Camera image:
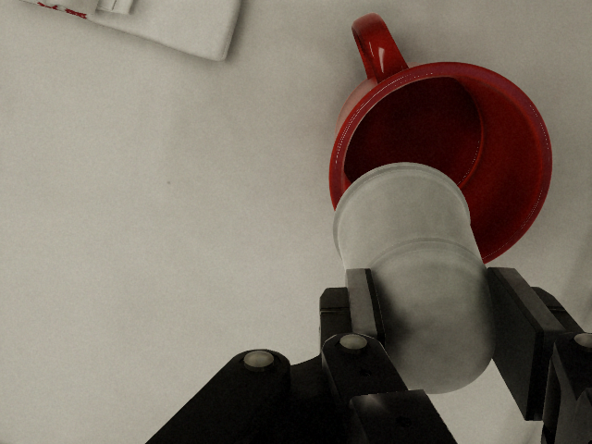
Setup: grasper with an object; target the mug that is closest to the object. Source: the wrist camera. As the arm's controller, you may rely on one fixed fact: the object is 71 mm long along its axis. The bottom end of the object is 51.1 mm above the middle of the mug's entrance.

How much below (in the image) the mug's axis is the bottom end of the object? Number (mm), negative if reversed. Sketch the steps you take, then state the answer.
Leading end at (400, 225), mug at (441, 176)
Gap along the axis ≈ 51.1 mm
Pushed straight in, it lands at (382, 185)
Its miss has a component of 9.1 px toward the bottom of the picture
Scale that way ≈ 2.35 px/mm
Offset = 9.1 / 2.35 = 3.9 mm
=> +3.9

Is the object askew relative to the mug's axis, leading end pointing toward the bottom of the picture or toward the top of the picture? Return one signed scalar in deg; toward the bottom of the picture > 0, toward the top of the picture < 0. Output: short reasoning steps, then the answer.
Leading end at (400, 225)
50 mm back along its center line: (427, 306)
If it were straight, that would be at (428, 288)
The difference has a component of 18.8 px toward the bottom of the picture
At about 3.46 px/mm, that's 18.8 / 3.46 = 5.4 mm
Its tail end leans asin(5.4 / 50) = 6° that way, so its leading end points toward the top of the picture
=> -6

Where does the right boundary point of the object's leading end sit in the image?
(468, 226)

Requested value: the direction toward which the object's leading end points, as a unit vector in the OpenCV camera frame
[0.01, -0.42, 0.91]

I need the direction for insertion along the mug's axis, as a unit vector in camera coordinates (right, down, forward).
[0.01, -0.32, 0.95]
